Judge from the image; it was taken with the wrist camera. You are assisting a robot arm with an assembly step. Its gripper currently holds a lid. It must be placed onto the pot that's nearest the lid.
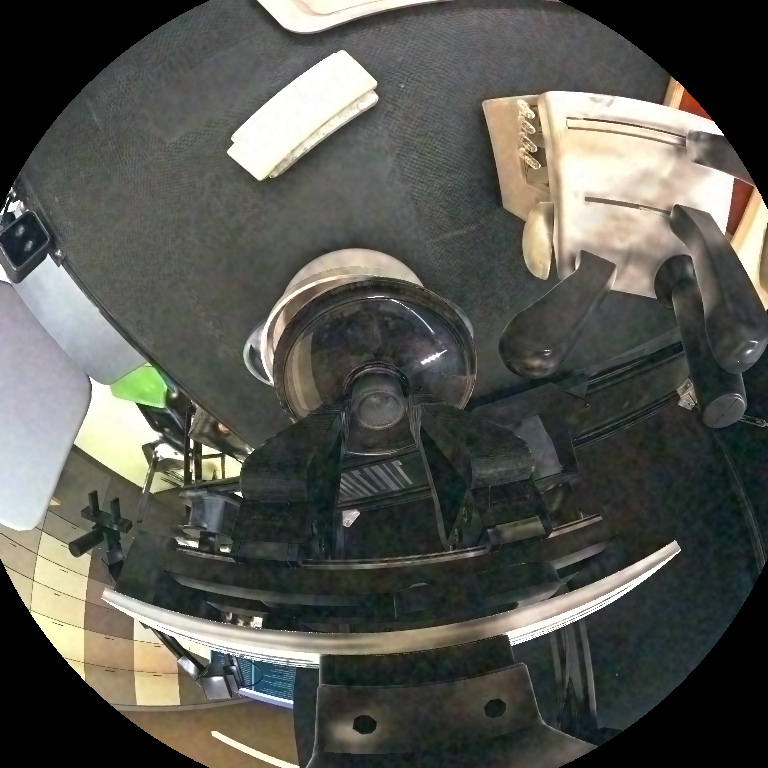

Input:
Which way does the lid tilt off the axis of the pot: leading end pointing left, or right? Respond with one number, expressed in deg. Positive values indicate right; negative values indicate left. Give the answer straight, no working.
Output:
0
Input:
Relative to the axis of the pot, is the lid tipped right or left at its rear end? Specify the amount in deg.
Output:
0 deg
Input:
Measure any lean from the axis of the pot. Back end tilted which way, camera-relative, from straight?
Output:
Toward the camera.
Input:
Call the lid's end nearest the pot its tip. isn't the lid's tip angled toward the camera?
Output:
no
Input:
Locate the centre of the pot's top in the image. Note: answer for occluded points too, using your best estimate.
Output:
[356, 362]
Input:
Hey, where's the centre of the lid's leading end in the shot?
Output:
[375, 377]
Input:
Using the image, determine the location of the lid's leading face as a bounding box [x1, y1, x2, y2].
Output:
[275, 276, 472, 448]
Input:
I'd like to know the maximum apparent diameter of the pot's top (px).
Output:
190 px
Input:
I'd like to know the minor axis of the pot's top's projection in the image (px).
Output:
144 px
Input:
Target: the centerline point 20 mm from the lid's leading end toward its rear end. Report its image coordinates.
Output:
[378, 398]
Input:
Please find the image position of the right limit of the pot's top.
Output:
[450, 357]
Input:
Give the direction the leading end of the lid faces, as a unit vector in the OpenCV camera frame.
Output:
[-0.08, -0.55, 0.83]
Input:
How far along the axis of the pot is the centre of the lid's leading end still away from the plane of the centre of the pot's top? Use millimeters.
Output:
15 mm
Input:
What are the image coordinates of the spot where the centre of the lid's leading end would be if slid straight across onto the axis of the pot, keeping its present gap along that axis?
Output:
[356, 380]
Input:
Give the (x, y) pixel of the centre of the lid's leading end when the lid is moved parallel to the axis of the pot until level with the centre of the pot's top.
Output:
[374, 360]
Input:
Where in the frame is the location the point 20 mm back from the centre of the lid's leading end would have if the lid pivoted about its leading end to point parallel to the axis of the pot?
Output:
[378, 405]
